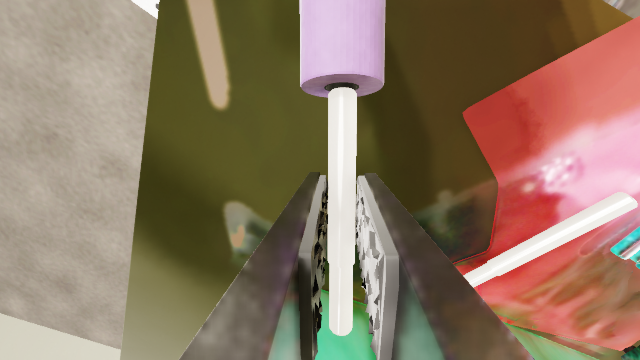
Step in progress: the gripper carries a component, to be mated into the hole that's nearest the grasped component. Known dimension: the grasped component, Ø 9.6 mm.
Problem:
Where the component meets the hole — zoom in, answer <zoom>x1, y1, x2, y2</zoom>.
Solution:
<zoom>270, 80, 440, 250</zoom>
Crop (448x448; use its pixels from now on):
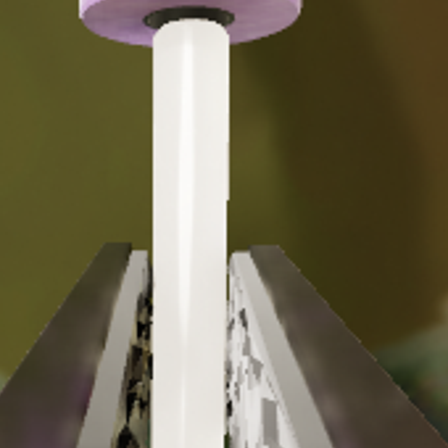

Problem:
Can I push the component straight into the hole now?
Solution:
Not yet. Shift the component 1.7 mm further from the camera. Then slide it straight in.
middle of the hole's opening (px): (188, 20)
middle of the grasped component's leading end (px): (191, 28)
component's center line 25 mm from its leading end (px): (189, 224)
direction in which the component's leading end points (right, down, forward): [0.00, -1.00, -0.07]
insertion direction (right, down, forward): [0.00, -1.00, -0.07]
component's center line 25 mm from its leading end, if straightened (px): (190, 224)
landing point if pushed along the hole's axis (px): (191, 16)
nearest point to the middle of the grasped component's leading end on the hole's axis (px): (188, 32)
